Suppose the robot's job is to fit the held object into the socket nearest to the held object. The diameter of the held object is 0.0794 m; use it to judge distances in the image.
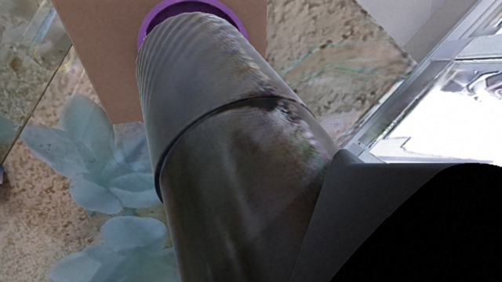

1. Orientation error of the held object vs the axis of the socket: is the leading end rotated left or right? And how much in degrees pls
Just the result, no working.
left, 10°

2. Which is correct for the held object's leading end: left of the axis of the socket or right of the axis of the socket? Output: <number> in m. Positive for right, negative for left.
-0.0003

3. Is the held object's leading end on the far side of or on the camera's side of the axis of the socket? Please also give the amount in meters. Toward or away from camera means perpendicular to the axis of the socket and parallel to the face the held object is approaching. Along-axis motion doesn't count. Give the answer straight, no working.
camera's side, 0.0039 m

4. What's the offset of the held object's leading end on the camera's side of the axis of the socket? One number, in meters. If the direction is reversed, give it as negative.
+0.0039

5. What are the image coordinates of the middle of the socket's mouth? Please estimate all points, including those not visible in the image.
(196, 55)

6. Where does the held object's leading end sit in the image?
(197, 73)

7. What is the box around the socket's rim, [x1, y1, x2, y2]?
[143, 0, 244, 97]

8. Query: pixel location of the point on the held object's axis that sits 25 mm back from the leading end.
(206, 91)

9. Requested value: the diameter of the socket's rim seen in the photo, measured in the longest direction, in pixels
103 px

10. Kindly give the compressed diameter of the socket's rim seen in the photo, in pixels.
95 px

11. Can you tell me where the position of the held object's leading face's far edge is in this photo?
(202, 118)

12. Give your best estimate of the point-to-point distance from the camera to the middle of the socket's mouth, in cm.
22.3 cm

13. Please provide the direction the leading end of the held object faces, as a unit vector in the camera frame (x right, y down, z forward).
[-0.37, -0.64, 0.67]

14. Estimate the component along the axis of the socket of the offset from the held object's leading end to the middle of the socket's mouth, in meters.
0.0386 m

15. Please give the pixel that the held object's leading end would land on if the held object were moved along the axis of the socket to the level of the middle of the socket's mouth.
(195, 50)

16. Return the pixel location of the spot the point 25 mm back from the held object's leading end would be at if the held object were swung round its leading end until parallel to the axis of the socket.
(199, 91)
